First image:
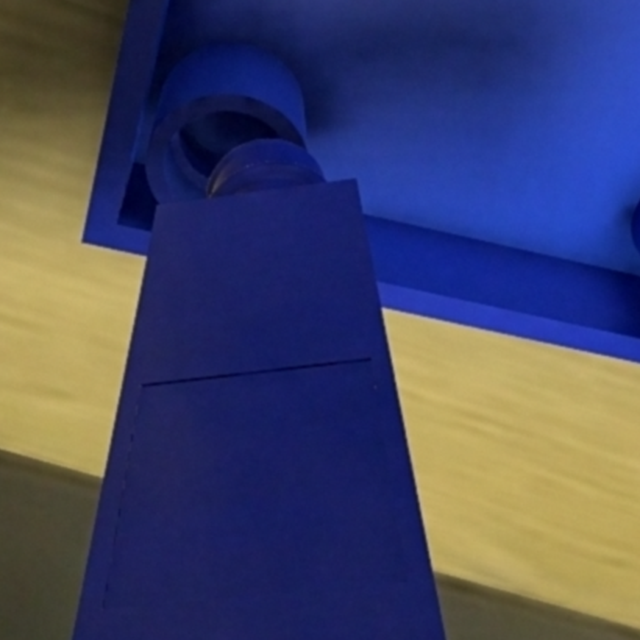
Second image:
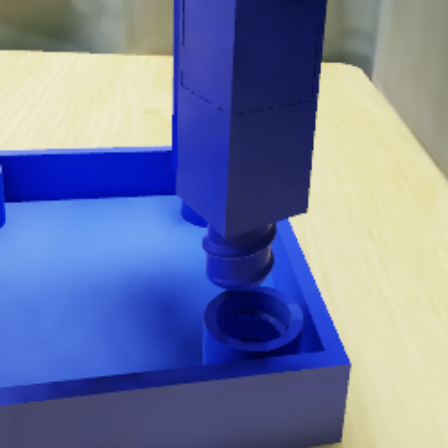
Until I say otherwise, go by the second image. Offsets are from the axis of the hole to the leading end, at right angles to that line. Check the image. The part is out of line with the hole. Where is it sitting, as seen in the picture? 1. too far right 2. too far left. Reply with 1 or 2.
2
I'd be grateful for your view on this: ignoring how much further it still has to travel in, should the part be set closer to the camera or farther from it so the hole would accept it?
closer
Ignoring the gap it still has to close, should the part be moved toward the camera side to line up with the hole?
Yes
